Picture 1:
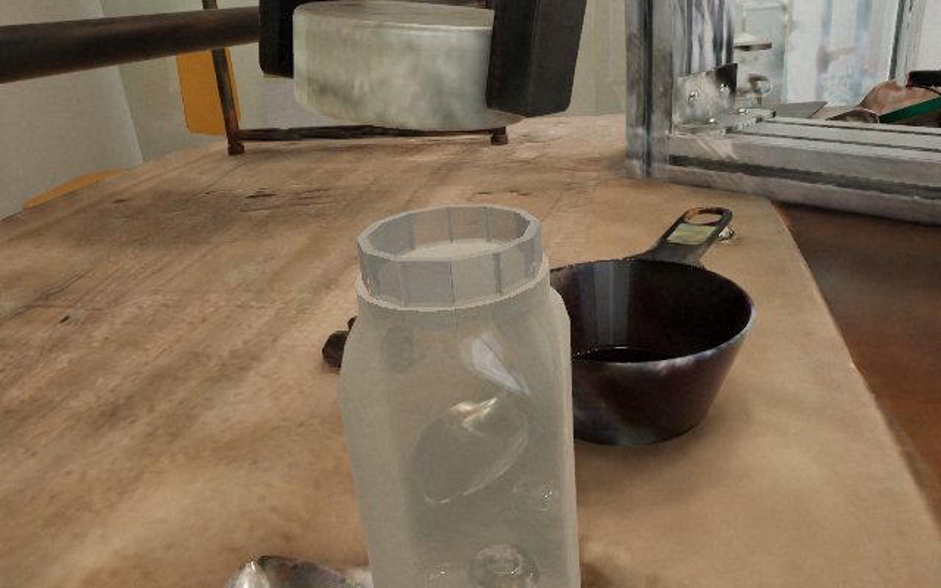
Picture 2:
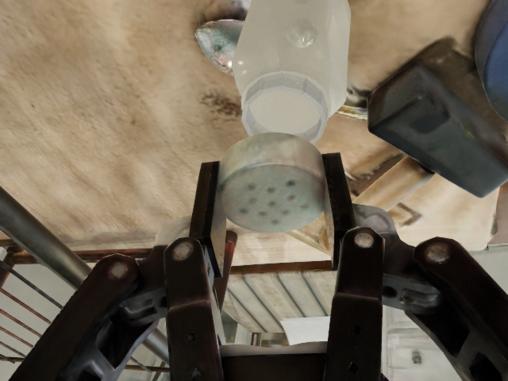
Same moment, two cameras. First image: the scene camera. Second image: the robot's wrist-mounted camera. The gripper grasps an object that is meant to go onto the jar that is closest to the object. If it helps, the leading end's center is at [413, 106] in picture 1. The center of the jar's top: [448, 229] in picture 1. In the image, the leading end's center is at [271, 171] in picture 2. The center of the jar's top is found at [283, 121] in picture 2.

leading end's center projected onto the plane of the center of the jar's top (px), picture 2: [278, 128]
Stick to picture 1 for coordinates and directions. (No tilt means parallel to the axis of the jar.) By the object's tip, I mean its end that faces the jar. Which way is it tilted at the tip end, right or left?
left
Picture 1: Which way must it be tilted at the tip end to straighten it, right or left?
right
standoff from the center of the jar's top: 24.0 mm
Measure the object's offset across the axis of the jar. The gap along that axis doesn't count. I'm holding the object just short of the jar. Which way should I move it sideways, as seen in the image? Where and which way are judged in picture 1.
Right.
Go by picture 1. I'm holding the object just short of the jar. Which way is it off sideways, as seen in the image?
Left.
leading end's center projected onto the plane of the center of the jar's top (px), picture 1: [428, 235]
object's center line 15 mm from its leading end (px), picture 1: [417, 16]
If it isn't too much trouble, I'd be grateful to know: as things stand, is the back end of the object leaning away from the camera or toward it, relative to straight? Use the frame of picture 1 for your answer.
Toward
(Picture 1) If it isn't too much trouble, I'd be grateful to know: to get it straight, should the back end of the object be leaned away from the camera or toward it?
Away
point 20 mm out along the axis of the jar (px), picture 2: [277, 156]
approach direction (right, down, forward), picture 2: [0.15, -0.77, 0.62]
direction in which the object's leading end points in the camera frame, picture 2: [0.00, -0.74, 0.68]
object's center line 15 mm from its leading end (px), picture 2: [272, 200]
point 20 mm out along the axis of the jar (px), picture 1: [437, 124]
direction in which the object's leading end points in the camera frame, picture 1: [-0.08, 0.91, 0.42]
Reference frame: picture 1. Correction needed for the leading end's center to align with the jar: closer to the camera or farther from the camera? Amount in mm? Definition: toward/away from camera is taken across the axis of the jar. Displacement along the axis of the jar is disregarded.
farther, 2.5 mm
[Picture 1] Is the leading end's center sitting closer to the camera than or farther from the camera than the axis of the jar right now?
closer
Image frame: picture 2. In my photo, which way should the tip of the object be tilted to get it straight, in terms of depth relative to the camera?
Toward the camera
